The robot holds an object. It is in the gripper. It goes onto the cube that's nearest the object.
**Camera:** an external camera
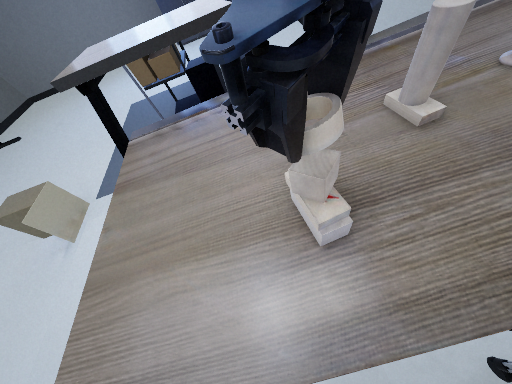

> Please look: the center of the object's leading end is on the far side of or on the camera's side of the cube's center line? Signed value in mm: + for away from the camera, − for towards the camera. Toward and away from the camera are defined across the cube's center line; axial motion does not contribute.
-1.0

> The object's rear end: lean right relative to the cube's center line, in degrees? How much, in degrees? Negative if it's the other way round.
-11

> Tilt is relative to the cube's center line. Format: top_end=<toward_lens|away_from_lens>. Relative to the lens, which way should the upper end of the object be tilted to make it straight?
top_end=toward_lens

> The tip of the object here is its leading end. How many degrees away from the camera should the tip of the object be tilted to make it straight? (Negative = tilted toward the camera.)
6°

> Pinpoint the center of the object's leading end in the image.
(308, 134)

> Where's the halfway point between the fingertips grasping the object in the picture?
(303, 128)

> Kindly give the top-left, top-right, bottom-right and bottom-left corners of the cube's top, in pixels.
(304, 143), (341, 150), (325, 181), (287, 169)

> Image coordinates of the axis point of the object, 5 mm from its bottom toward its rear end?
(306, 127)

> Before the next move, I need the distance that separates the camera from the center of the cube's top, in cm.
14.8 cm

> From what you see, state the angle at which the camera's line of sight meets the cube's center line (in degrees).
43 degrees

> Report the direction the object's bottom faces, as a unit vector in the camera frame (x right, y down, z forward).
[0.41, 0.63, 0.66]

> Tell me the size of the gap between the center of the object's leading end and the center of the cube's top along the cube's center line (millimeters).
25.7 mm

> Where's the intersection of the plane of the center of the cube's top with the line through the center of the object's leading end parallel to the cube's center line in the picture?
(309, 161)

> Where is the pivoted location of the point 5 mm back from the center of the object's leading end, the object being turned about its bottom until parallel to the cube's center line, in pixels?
(307, 127)
